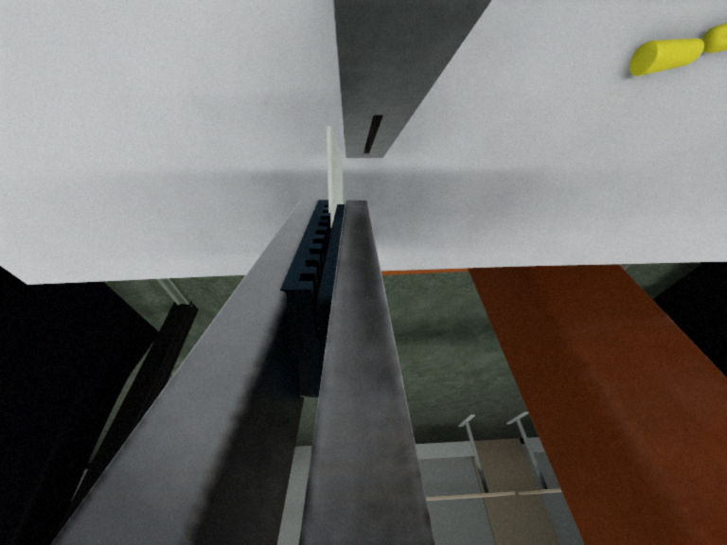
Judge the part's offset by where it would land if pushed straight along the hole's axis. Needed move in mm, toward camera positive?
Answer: 2.2 mm

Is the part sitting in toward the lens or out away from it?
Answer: out

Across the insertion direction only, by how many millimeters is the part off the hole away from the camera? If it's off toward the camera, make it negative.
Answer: +2.2 mm

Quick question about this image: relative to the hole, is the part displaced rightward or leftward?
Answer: It's displaced leftward.

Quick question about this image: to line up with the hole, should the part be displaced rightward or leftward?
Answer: It should be displaced rightward.
